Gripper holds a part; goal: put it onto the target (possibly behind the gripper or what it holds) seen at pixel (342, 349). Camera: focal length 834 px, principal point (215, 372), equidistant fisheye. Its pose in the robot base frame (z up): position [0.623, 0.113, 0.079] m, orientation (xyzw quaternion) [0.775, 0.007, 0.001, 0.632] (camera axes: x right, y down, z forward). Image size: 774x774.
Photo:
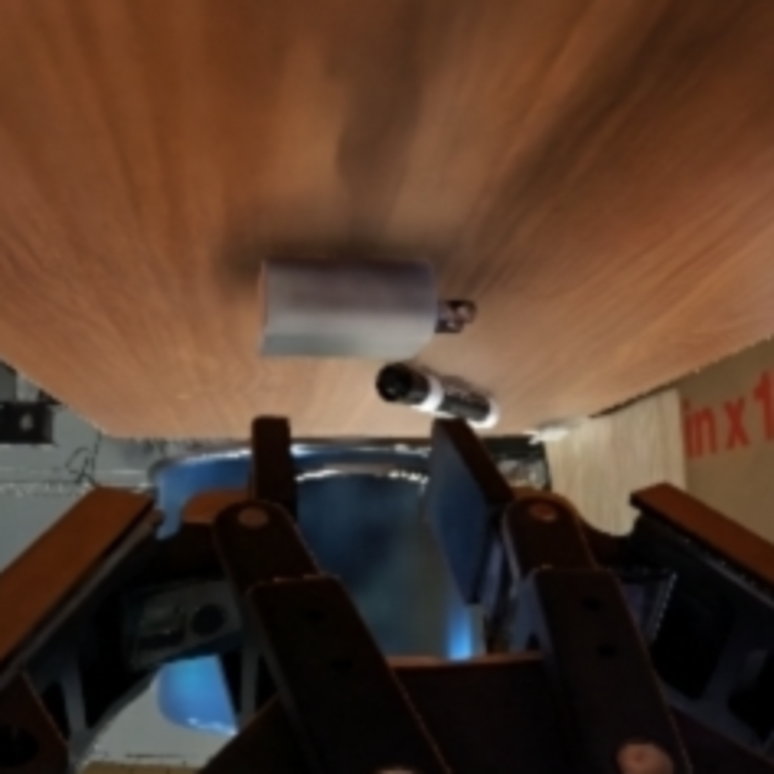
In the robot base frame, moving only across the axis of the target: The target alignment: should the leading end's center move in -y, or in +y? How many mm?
Unclear from this view: probably between 2 mm -y and 12 mm +y. I'd look again from closer, or from another side.
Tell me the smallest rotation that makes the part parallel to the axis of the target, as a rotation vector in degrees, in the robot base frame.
[5, 0, 0]
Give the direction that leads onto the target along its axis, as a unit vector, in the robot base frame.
[0.00, 0.00, -1.00]
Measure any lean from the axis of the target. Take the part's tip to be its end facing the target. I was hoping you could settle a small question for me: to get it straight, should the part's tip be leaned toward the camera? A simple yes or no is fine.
Yes
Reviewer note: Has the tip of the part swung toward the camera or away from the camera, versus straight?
The tip has swung 5° away from the camera.
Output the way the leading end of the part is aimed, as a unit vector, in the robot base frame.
[0.00, -0.09, -1.00]
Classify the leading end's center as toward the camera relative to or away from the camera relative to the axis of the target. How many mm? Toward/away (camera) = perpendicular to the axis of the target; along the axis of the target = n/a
Hard to tell from this view: somewhere between 12 mm toward and 5 mm away. A closer look or another angle would help.
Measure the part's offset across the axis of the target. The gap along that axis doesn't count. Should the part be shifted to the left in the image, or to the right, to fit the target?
It should be shifted to the right.
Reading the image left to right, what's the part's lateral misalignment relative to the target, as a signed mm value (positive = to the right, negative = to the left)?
-7 mm
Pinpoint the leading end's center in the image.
(320, 471)
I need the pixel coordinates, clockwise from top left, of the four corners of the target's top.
(263, 335), (436, 337), (410, 361), (256, 359)
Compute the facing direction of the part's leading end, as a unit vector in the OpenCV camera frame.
[0.00, -0.96, 0.28]
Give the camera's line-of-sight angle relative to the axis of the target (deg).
77°
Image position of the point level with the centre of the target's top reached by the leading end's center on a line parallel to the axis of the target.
(318, 349)
